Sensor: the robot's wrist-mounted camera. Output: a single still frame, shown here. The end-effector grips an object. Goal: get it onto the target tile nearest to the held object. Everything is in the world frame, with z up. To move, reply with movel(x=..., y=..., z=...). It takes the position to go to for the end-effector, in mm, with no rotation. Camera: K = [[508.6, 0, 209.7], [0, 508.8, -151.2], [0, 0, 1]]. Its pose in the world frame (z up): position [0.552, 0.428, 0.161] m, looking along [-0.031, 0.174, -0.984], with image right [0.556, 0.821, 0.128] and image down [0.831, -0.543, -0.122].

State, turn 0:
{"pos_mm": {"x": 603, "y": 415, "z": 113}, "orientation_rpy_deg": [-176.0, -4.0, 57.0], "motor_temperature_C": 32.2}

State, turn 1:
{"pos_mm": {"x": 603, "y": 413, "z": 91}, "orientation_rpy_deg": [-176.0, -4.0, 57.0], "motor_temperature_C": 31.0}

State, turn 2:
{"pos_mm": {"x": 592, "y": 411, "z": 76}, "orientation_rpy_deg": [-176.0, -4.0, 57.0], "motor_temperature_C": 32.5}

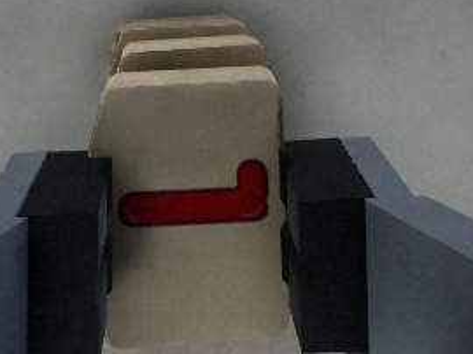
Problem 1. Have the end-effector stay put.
movel(x=592, y=411, z=76)
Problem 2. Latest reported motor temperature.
32.5 C
